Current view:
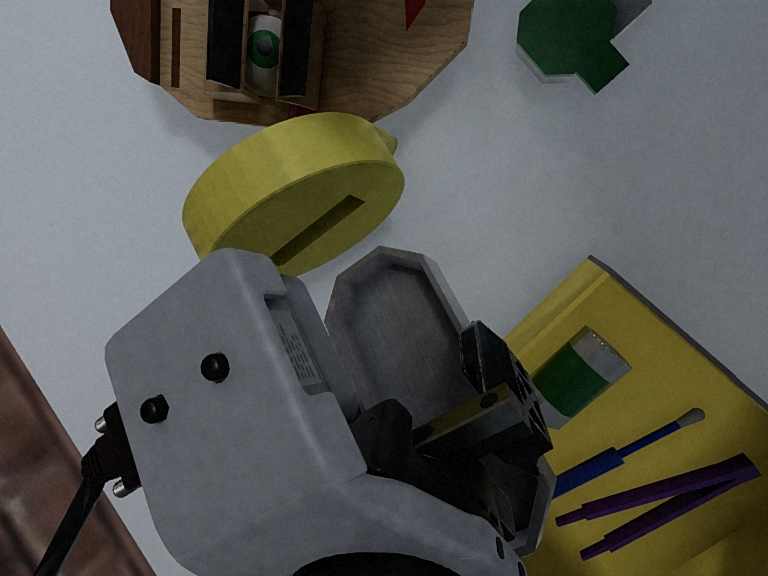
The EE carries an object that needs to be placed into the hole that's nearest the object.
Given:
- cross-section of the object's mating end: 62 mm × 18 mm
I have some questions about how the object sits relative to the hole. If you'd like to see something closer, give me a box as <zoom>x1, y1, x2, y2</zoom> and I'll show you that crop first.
<zoom>180, 60, 550, 430</zoom>
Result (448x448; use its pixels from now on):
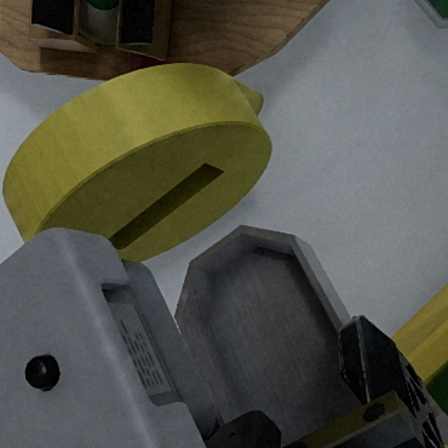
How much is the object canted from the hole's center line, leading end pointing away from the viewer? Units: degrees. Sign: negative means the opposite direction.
11
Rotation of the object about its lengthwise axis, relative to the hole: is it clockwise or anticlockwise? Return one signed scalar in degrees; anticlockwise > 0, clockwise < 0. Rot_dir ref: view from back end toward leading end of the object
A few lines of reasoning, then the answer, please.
Across its leading end, its midline runs from (198, 267) to (254, 227)
Matched to the hole, that would run from (198, 267) to (254, 227)
So it's rolled about 0°
So: 0
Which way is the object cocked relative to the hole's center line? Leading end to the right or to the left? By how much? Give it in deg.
4 degrees right
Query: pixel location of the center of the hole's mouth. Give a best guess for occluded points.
(160, 209)
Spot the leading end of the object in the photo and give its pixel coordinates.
(225, 248)
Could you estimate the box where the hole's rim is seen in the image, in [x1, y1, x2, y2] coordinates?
[96, 162, 225, 249]
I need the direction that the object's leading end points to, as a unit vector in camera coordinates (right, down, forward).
[-0.40, -0.83, 0.38]
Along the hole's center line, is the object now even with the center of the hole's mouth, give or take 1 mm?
No
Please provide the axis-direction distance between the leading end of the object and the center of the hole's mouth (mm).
31.1
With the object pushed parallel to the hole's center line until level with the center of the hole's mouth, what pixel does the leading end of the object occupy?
(191, 188)
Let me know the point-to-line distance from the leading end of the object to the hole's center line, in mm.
17.0
